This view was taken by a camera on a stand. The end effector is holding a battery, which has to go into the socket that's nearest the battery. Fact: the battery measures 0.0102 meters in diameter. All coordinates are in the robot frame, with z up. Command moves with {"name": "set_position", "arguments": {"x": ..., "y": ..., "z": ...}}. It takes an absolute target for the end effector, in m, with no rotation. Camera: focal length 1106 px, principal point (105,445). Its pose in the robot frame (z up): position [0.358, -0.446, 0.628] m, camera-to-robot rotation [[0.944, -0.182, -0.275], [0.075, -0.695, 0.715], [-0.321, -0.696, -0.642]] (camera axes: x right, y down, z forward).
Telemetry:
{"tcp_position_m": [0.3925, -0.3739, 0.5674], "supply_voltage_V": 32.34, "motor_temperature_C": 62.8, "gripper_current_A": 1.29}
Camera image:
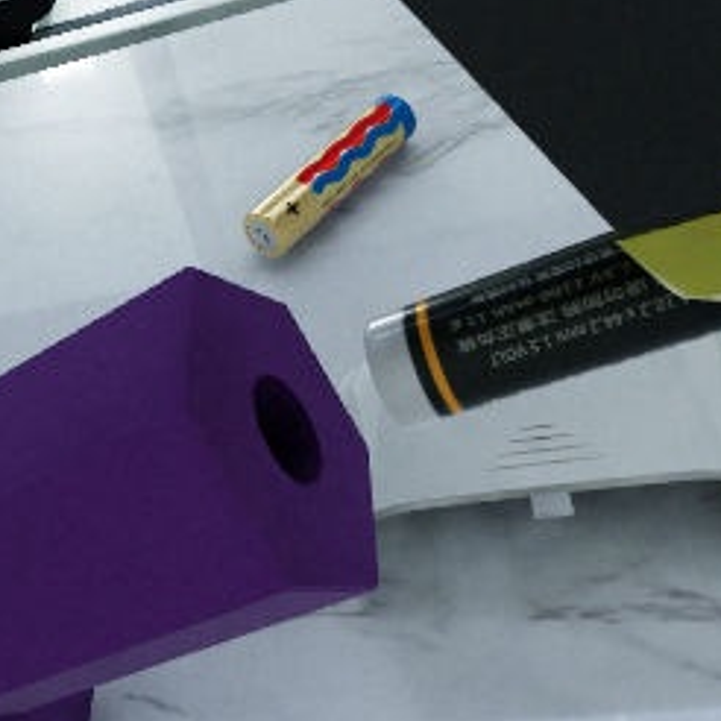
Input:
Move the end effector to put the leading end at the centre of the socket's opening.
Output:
{"name": "set_position", "arguments": {"x": 0.3831, "y": -0.3724, "z": 0.5619}}
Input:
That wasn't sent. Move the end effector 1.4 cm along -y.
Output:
{"name": "set_position", "arguments": {"x": 0.3925, "y": -0.3879, "z": 0.5674}}
